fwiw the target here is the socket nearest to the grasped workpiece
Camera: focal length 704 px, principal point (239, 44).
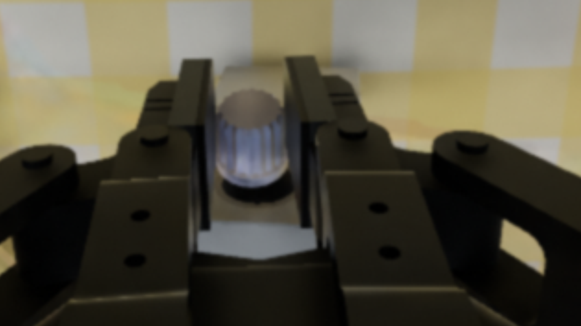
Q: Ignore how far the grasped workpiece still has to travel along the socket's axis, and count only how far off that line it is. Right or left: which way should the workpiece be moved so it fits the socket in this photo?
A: right

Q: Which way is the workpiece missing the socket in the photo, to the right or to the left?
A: It's missing it to the left.

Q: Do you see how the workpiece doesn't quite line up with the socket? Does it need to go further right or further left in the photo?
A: It needs to go further right.

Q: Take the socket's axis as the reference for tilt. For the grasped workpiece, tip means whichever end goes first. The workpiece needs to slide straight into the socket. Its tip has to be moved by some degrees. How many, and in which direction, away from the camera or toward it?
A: 17 degrees, toward the camera.
